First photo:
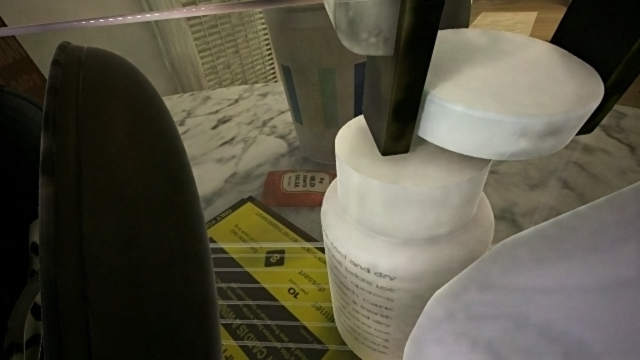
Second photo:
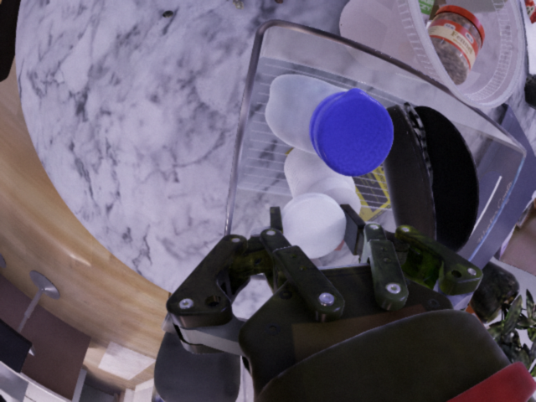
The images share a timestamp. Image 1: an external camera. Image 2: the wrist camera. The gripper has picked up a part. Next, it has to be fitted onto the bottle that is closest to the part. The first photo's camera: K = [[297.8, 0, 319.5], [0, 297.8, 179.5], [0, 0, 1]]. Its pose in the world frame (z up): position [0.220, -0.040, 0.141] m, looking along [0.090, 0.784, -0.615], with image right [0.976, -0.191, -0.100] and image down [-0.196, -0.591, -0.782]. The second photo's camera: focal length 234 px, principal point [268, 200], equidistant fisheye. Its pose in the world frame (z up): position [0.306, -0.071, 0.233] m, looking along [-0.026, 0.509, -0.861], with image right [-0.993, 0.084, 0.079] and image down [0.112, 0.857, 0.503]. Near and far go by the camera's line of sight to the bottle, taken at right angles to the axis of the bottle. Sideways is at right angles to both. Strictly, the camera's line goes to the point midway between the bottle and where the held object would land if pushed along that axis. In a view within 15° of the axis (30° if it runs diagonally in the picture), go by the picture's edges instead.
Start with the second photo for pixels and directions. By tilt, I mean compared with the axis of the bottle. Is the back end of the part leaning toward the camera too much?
Yes
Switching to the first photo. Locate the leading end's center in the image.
[475, 103]
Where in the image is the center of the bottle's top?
[409, 138]
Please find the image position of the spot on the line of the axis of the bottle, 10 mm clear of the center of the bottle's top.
[413, 103]
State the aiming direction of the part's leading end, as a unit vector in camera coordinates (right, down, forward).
[0.02, 0.69, 0.73]
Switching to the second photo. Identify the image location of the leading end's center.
[311, 223]
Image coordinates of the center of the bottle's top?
[335, 212]
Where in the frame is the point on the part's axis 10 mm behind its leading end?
[313, 229]
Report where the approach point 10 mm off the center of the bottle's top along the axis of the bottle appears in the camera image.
[340, 219]
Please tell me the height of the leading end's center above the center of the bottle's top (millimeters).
5
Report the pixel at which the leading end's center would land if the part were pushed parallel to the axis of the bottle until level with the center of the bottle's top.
[309, 219]
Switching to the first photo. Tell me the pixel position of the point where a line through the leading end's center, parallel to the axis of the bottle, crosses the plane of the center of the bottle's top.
[471, 120]
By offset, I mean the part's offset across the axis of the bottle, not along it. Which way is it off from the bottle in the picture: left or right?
Right
